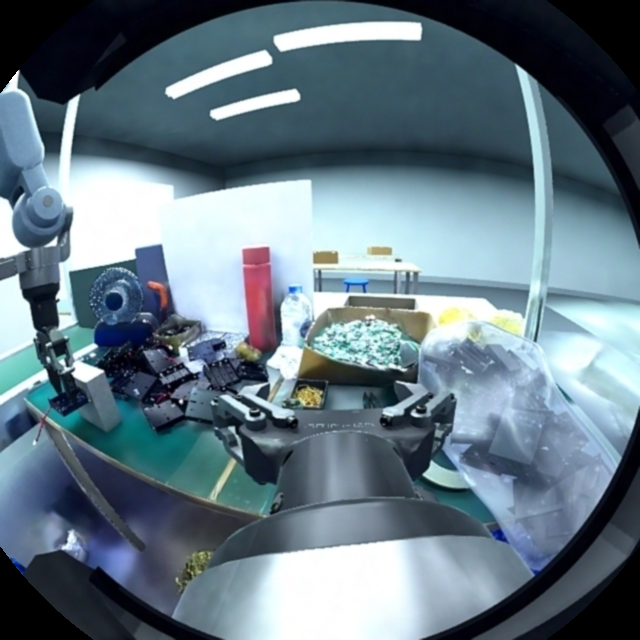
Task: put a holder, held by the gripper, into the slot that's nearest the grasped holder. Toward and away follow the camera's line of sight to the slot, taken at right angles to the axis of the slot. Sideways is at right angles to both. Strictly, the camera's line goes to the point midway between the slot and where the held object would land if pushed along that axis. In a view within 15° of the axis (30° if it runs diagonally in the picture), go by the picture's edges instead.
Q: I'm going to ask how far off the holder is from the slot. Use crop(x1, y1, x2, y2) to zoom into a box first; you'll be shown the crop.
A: crop(0, 340, 100, 440)
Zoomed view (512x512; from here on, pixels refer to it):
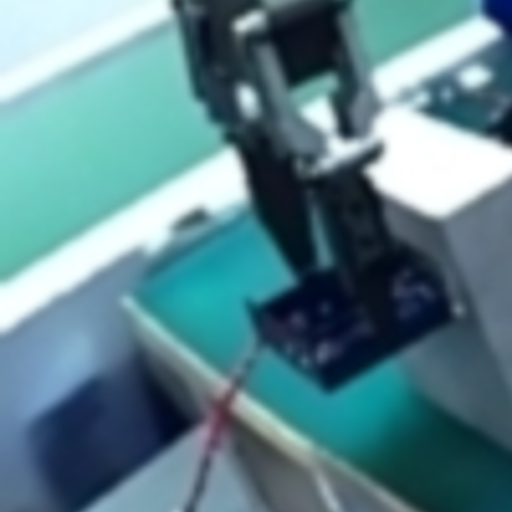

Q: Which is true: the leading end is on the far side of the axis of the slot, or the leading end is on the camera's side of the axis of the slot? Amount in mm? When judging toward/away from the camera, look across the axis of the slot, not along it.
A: Hard to tell from this view: somewhere between 12.0 mm to the camera's side and 15.0 mm to the far side. A closer look or another angle would help.

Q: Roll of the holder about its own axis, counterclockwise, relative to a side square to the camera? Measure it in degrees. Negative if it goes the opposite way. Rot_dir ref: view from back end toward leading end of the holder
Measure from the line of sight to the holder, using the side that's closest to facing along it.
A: -25

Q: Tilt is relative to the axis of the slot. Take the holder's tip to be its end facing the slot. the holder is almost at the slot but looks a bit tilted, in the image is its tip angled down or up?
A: its tip is angled down.

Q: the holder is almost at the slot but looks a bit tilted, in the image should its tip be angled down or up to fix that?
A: its tip should be angled up.
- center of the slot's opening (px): (408, 264)
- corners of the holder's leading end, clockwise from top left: (366, 232), (444, 277), (457, 319), (378, 272)
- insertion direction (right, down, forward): [0.22, -0.31, 0.92]
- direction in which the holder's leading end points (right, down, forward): [0.21, -0.24, 0.95]
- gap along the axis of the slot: 2.3 mm
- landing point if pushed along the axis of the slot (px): (414, 271)
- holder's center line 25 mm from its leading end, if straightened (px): (357, 308)
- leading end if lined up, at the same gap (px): (403, 267)
